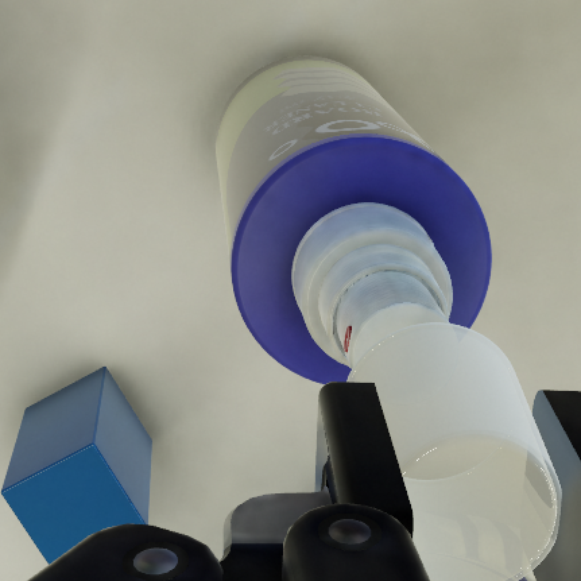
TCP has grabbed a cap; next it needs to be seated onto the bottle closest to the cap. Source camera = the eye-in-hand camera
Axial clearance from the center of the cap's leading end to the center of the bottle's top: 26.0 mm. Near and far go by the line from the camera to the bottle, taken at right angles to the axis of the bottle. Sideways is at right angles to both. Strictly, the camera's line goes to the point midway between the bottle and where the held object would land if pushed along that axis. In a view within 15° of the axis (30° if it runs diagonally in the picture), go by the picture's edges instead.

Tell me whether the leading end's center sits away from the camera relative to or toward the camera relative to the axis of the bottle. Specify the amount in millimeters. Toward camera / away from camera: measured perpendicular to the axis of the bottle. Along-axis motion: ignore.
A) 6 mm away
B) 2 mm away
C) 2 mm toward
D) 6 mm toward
C
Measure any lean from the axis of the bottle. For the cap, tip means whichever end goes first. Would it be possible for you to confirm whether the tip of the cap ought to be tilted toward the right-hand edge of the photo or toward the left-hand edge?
It ought to be tilted toward the left-hand edge.
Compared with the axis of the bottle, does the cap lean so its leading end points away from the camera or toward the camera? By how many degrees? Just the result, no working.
toward, 2 deg
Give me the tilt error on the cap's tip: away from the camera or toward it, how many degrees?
Toward the camera, 2°
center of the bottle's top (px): [405, 356]
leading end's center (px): [430, 404]
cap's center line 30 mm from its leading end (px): [469, 511]
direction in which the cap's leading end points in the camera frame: [0.02, -0.33, 0.94]
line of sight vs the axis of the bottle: 22 deg
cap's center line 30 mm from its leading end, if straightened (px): [475, 500]
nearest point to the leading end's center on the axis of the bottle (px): [434, 419]
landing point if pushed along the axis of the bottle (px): [401, 343]
